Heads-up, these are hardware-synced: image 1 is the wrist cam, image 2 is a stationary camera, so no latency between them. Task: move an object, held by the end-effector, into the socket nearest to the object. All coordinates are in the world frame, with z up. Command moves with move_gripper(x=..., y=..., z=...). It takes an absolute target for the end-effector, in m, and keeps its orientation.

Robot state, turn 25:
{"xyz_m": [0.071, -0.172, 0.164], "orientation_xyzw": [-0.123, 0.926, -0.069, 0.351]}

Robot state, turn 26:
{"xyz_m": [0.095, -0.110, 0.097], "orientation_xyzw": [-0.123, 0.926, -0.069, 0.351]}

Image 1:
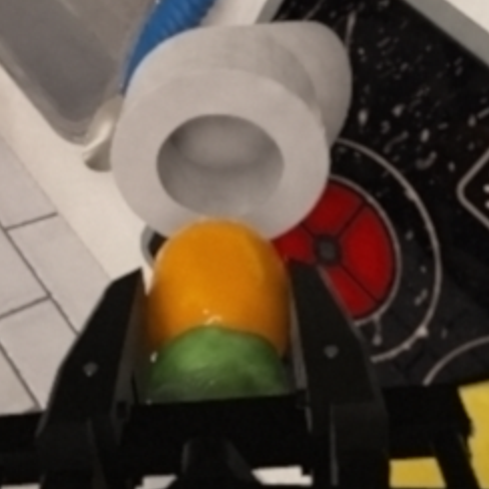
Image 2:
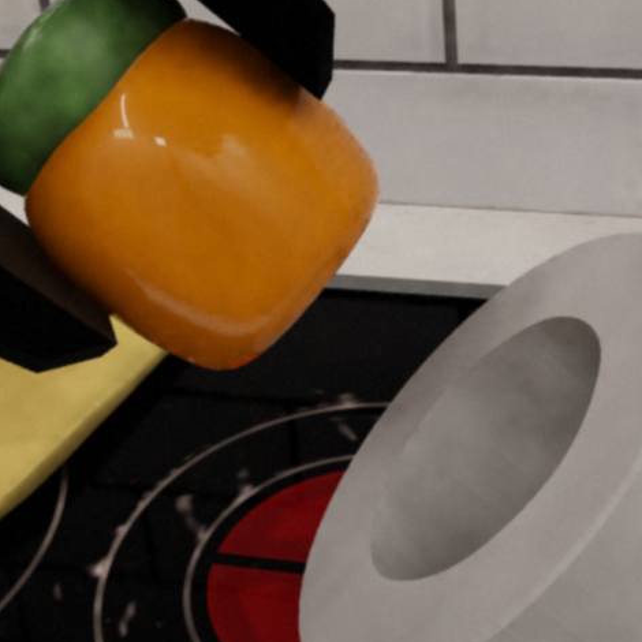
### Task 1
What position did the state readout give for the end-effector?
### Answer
[0.095, -0.110, 0.097]
